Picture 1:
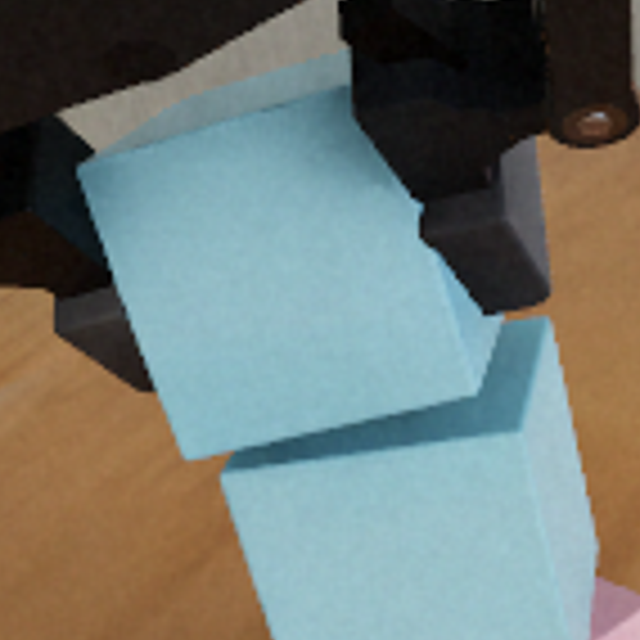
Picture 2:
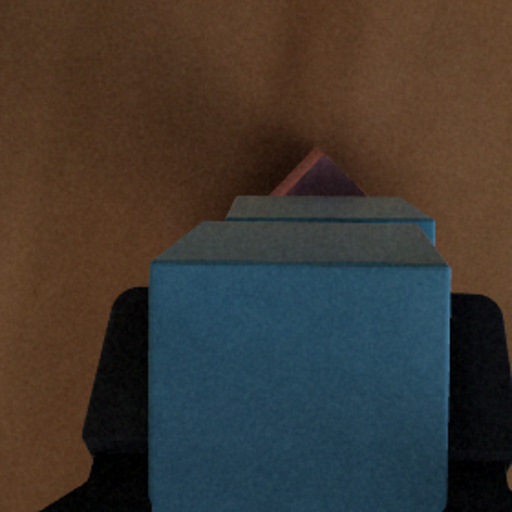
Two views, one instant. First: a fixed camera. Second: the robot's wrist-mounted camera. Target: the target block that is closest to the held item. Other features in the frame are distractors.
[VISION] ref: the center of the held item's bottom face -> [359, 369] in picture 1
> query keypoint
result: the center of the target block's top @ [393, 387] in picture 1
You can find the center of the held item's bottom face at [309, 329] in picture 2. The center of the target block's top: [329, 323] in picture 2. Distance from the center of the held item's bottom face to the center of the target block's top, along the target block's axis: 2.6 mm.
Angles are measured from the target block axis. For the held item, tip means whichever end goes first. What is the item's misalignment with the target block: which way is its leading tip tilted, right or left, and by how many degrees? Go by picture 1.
Right, 4.4 degrees
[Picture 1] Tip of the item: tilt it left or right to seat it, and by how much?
Left by 4.4°
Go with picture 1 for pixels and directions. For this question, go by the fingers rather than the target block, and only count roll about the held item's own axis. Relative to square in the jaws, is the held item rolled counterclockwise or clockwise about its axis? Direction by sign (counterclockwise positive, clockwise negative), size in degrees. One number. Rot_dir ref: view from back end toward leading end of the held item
0.6
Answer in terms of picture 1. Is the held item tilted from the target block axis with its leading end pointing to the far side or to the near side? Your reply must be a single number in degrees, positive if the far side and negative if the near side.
-1.4
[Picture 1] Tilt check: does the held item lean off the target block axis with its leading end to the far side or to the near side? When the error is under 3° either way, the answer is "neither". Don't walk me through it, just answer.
neither
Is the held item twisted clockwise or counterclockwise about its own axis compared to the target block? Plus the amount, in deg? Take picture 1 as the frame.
0.0°
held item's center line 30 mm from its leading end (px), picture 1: [266, 88]
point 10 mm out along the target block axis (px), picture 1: [371, 296]
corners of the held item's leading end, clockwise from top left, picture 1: [265, 347], [515, 286], [480, 397], [183, 464]
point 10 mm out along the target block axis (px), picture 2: [335, 344]
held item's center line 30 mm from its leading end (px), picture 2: [297, 412]
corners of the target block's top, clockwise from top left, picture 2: [223, 216], [436, 217], [433, 426], [221, 430]
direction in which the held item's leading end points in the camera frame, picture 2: [0.01, -0.04, 1.00]
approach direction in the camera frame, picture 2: [-0.07, -0.04, 1.00]
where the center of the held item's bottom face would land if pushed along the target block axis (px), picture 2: [308, 324]
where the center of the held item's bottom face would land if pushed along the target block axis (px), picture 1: [365, 392]
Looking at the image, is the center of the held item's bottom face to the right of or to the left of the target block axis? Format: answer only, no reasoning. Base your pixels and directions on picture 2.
left
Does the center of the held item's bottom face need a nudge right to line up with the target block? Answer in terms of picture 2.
yes
